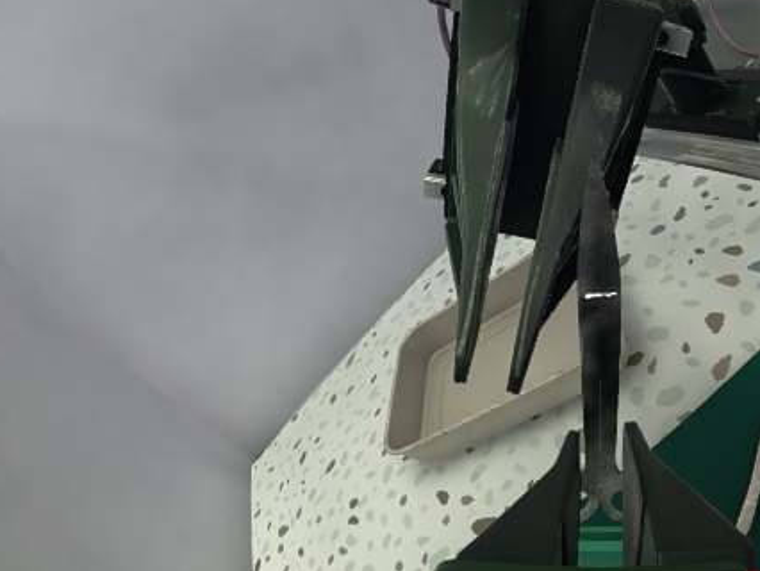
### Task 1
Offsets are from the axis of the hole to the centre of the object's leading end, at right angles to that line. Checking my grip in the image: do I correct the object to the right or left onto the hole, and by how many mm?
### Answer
Right, 12.1 mm

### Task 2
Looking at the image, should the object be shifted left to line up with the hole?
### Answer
No

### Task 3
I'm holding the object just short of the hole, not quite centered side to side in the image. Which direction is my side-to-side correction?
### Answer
Rightward.

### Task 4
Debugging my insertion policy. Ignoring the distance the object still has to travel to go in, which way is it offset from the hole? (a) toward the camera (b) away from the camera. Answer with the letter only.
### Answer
b

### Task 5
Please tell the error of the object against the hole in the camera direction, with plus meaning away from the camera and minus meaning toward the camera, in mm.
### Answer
+2.3 mm

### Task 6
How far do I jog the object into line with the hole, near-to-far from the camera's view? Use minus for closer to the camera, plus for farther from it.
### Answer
-2.3 mm

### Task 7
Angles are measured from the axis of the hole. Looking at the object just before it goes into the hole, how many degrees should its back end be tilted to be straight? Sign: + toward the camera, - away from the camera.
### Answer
+4°

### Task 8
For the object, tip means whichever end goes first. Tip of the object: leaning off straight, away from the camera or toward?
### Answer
Toward
